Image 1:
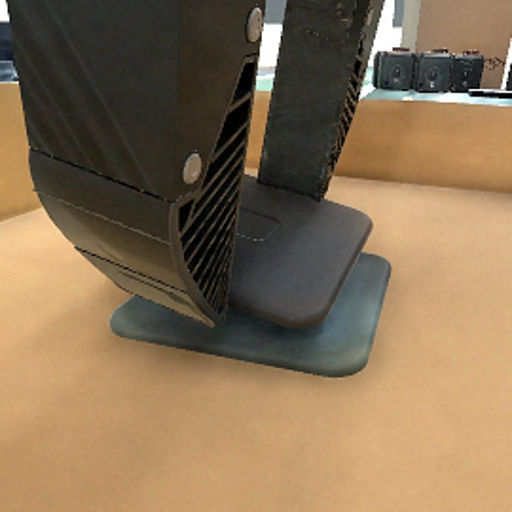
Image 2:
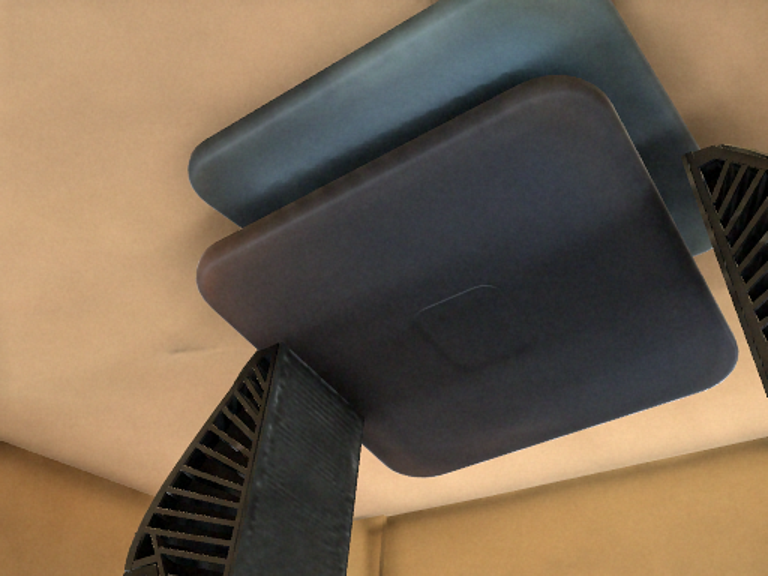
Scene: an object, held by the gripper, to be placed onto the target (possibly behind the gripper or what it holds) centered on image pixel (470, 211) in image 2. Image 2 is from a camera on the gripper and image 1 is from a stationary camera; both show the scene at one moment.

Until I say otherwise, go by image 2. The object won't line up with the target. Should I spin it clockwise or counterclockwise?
Spin it 3° counterclockwise.
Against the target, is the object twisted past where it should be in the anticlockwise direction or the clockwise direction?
clockwise
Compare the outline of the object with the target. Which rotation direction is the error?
Clockwise
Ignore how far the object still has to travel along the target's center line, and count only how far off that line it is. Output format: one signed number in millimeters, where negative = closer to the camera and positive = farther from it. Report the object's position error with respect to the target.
11.9
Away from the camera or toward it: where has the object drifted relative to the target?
Away from it
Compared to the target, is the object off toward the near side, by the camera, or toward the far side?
Toward the far side, 11.9 mm.
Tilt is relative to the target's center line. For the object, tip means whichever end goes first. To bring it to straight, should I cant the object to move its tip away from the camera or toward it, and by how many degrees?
Tip toward the camera, 12°
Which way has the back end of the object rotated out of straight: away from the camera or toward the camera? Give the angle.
Toward the camera, 12°
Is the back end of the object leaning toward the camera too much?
Yes
